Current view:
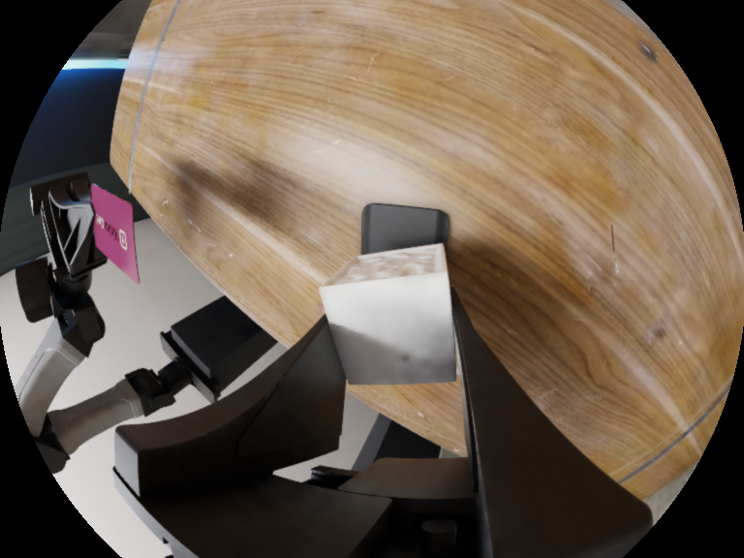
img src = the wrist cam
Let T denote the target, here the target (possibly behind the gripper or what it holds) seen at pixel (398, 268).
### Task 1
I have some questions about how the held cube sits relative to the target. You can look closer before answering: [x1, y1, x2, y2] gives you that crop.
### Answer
[310, 170, 530, 390]
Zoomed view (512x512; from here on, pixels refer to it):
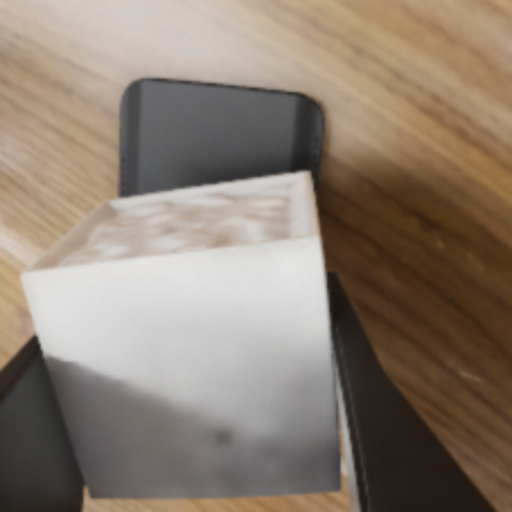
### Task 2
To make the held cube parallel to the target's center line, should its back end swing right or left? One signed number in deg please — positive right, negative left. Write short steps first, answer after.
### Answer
Leading end at (221, 284)
50 mm back along its center line: (190, 385)
If it were straight, that would be at (156, 387)
The difference has a component of 33.5 px right
At about 5.15 px/mm, that's 33.5 / 5.15 = 6.5 mm
Its back end leans asin(6.5 / 50) = 7° that way, so its leading end points left
Final answer: -7
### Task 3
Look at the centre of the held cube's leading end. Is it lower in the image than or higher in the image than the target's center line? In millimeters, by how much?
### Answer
2.1 mm lower
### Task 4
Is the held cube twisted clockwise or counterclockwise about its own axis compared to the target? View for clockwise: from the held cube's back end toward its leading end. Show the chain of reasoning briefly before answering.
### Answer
Across its leading end, its midline runs from (124, 294) to (323, 272)
Matched to the target, that would run from (122, 270) to (322, 297)
So it's rolled about 15° counterclockwise
Final answer: counterclockwise
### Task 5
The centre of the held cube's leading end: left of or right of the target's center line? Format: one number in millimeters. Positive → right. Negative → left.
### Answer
+13.4
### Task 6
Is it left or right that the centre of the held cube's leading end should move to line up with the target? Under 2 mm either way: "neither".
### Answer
left
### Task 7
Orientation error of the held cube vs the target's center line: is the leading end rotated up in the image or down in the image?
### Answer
down
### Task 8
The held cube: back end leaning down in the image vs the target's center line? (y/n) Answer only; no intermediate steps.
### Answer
no
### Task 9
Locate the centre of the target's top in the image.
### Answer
(206, 228)
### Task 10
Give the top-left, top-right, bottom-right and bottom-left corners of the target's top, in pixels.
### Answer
(135, 77), (304, 95), (268, 366), (127, 335)
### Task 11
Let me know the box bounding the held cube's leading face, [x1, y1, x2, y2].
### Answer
[102, 169, 332, 378]
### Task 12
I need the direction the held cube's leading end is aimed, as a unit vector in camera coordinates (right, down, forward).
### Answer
[0.23, -0.33, 0.91]
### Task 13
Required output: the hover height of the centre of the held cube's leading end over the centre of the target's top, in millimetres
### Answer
34.2
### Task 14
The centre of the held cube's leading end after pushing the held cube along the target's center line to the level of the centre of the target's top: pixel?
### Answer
(248, 240)
